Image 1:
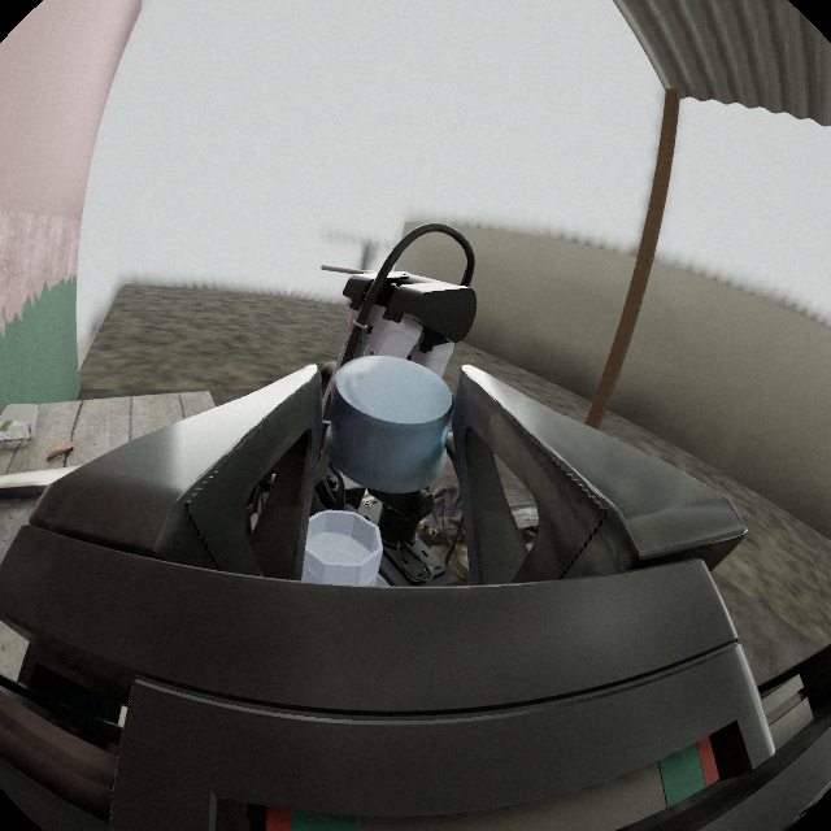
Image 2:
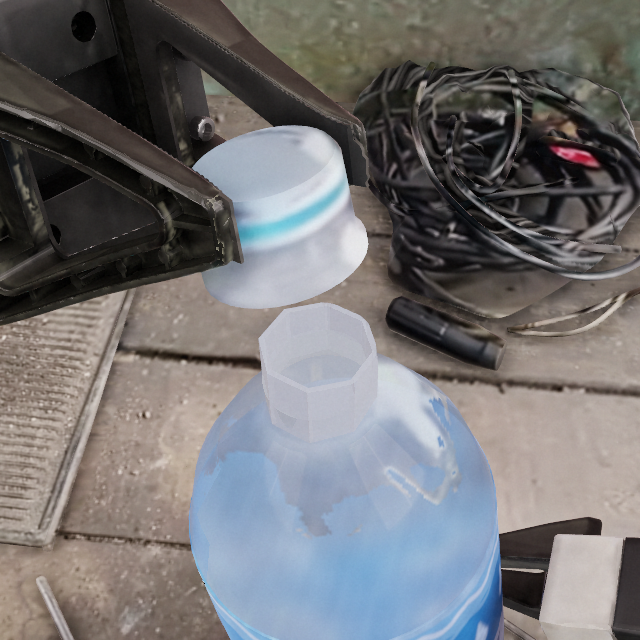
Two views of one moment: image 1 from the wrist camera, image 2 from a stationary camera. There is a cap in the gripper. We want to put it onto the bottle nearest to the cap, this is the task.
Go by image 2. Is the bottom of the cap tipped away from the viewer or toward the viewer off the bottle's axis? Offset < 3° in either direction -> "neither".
Toward
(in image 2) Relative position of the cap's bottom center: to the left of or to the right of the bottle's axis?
Left
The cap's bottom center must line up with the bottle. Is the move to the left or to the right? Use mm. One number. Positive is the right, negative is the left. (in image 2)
+6.0
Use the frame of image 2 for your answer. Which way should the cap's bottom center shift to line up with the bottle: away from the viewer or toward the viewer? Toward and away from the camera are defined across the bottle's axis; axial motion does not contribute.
Away
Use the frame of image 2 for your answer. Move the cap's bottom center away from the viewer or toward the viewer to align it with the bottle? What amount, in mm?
Away, 5.6 mm
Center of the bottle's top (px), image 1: [342, 535]
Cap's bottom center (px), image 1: [386, 447]
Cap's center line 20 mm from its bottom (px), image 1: [398, 388]
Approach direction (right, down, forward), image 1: [-0.21, 0.90, 0.37]
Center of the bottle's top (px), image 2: [317, 345]
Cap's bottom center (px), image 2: [285, 257]
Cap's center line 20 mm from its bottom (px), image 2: [261, 171]
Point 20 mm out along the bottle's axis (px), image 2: [315, 287]
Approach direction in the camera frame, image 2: [0.02, 0.66, 0.75]
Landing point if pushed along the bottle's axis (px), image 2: [292, 365]
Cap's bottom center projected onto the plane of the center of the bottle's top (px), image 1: [367, 540]
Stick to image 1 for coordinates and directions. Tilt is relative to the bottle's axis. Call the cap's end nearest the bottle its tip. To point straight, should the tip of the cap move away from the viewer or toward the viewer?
toward
